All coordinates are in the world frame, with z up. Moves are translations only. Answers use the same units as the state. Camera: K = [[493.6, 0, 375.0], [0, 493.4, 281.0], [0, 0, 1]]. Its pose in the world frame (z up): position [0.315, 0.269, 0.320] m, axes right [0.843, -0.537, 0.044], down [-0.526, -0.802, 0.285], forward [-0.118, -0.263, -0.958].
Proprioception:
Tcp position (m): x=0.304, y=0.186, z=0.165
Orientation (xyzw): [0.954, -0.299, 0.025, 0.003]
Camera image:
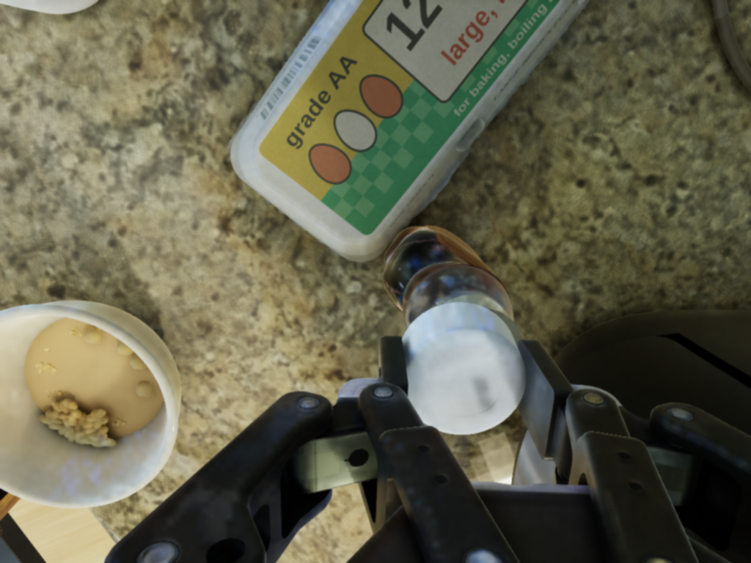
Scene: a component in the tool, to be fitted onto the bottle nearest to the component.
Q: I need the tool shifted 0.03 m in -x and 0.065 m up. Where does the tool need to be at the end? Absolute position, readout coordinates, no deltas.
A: x=0.274, y=0.186, z=0.230
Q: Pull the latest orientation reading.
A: [0.954, -0.299, 0.025, 0.003]
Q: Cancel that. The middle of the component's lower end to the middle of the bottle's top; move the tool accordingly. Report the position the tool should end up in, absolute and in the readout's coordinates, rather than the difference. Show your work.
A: Now at x=0.304, y=0.186, z=0.165
Move by x=0.007, y=-0.011, z=-0.016
x: 0.304 + 0.007 = 0.311
y: 0.186 - 0.011 = 0.175
z: 0.165 - 0.016 = 0.149
=> x=0.311, y=0.175, z=0.149
